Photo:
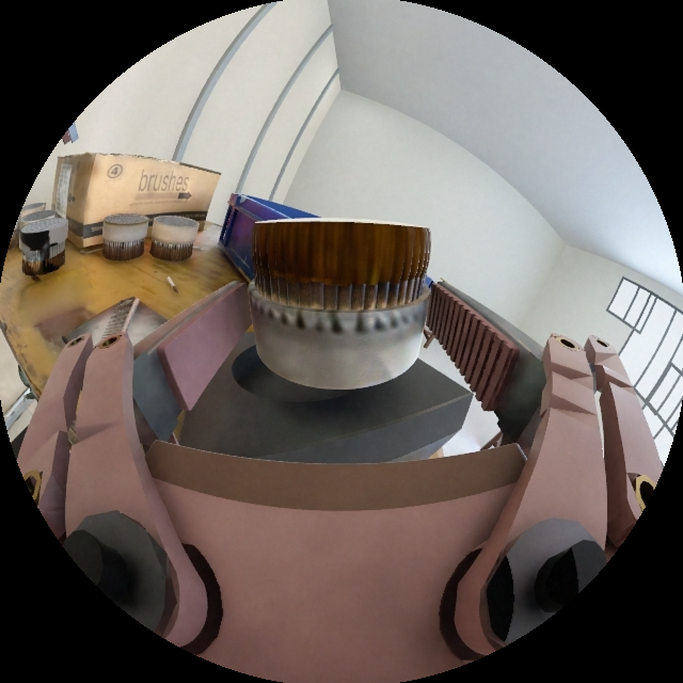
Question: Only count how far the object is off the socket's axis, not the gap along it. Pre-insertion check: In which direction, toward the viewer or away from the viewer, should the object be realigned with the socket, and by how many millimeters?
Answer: Away from the viewer, 13 mm
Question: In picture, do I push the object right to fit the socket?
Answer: No
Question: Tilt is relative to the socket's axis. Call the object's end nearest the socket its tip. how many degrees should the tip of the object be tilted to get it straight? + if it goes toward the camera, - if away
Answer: +10°
